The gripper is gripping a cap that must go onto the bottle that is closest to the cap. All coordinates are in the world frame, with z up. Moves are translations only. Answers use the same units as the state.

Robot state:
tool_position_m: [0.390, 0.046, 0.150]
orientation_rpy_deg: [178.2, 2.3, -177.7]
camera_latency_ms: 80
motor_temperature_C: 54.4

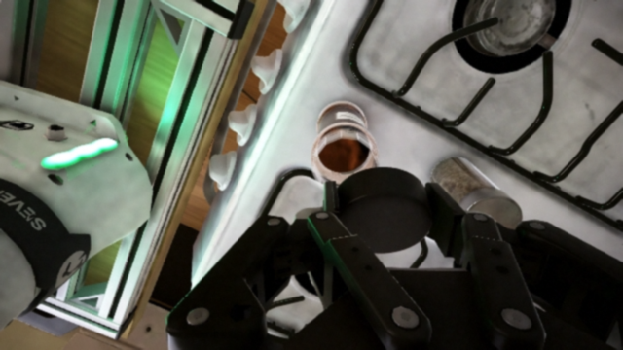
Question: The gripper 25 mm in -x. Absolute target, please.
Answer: [0.365, 0.046, 0.150]
